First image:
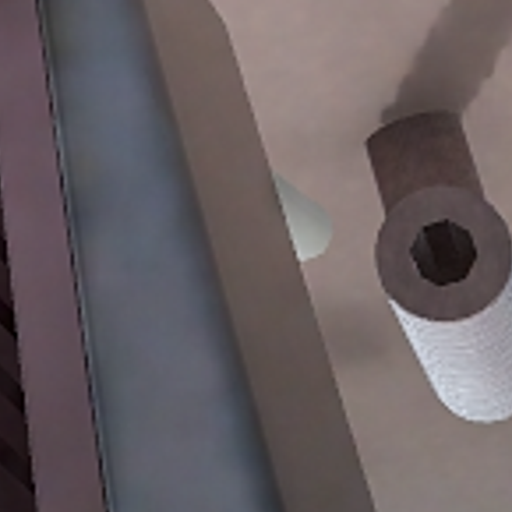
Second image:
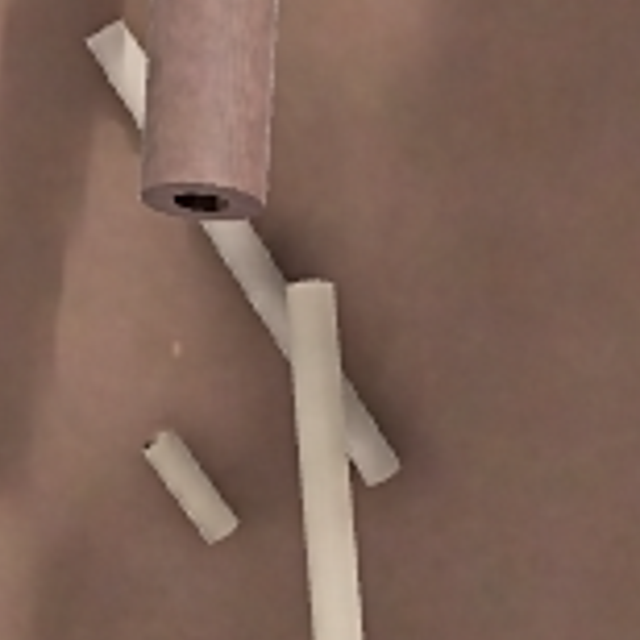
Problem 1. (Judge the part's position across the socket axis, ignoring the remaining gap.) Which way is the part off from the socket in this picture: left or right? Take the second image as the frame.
right

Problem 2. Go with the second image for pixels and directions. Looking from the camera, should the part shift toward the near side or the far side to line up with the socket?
Near side

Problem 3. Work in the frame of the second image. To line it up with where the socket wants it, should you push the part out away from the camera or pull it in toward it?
Pull in

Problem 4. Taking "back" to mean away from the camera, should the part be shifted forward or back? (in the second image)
forward

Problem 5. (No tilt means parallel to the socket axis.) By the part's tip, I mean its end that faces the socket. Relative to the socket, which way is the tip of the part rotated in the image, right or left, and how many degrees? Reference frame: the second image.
Left, 7 degrees
